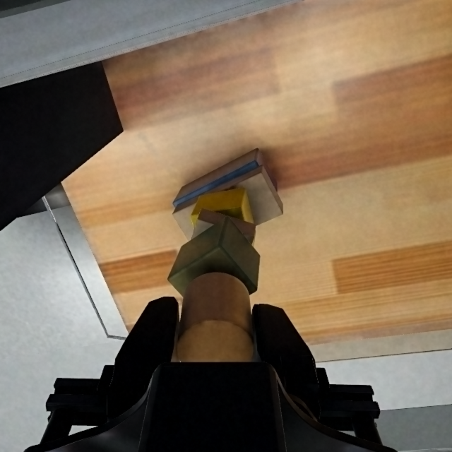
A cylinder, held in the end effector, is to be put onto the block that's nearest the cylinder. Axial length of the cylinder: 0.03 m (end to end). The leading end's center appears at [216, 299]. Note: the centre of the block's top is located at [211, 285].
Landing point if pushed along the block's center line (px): [218, 290]
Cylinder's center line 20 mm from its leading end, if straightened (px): [209, 330]
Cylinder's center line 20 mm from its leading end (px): [215, 331]
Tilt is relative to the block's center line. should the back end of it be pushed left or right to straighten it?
left
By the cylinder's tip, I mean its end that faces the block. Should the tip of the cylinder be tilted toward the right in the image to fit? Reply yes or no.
yes
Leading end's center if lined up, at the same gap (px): [209, 294]
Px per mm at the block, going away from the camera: 1.9
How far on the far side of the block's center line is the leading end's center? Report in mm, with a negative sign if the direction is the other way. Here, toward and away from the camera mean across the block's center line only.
1.6
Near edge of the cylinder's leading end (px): [223, 272]
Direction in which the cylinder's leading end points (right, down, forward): [-0.01, -0.45, 0.89]
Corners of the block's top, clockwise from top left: [165, 279], [219, 245], [258, 291], [204, 322]
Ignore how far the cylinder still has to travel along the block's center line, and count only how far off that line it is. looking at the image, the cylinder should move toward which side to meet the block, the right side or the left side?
the left side
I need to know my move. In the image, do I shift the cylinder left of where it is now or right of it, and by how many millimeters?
Left of it, 3.4 mm
